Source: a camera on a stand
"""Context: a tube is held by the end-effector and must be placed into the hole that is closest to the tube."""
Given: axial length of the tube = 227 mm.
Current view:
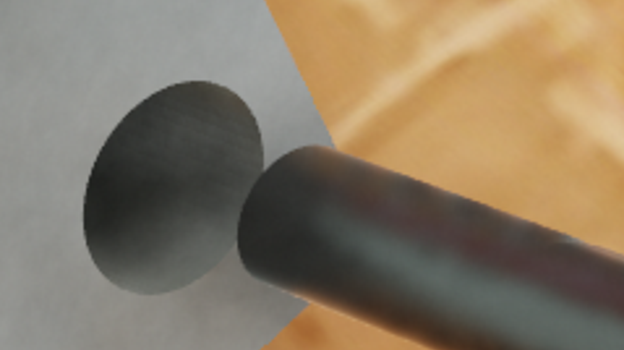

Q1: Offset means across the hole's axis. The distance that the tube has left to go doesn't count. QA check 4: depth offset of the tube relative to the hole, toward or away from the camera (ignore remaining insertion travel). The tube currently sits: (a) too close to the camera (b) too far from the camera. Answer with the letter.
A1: b
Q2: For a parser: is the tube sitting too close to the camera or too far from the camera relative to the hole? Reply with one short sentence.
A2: It is too far from the camera.
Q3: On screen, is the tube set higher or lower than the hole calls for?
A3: higher
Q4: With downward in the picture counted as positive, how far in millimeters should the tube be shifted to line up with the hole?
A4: +1 mm
